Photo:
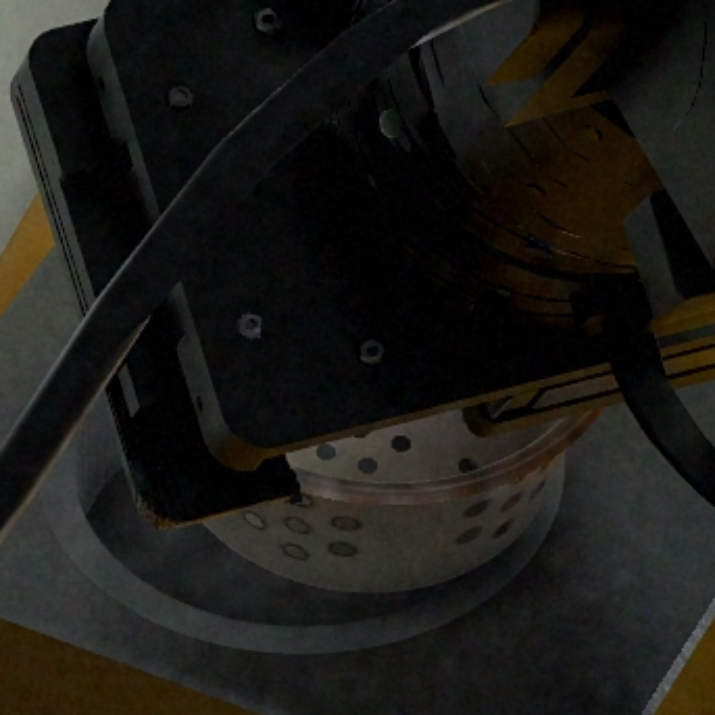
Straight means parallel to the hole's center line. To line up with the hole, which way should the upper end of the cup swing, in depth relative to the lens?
Away from the lens
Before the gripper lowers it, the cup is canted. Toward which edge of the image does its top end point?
Right
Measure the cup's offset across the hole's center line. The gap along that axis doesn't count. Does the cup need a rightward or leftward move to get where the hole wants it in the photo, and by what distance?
Leftward, 9 mm
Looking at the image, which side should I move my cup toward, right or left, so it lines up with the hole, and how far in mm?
Left, 9 mm
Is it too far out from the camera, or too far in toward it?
Too far out from the camera, 1 mm.
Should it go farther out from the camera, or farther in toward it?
Farther in toward the camera, 1 mm.
